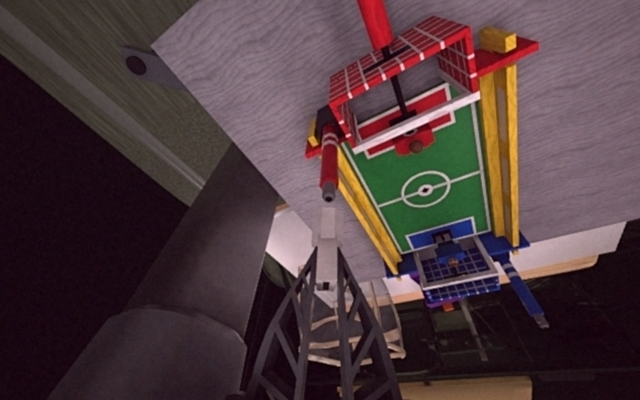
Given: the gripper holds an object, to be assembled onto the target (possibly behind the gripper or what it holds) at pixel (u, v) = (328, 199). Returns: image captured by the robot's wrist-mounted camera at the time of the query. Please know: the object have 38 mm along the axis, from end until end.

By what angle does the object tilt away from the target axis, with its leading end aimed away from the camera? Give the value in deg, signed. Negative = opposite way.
-14
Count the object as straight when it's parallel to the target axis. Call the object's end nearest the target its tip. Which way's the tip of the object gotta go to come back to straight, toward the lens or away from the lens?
Away
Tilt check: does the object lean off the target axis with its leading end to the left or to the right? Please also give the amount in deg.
0°
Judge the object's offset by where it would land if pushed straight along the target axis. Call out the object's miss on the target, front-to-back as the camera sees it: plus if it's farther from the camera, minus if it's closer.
-3.5 mm
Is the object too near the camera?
Yes
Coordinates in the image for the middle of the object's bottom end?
(328, 214)
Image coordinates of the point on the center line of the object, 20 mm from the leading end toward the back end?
(327, 249)
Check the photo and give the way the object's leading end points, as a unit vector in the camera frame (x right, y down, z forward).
[0.05, -0.83, 0.56]
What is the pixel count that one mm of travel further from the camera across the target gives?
1.2
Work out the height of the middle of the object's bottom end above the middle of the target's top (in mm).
16.7
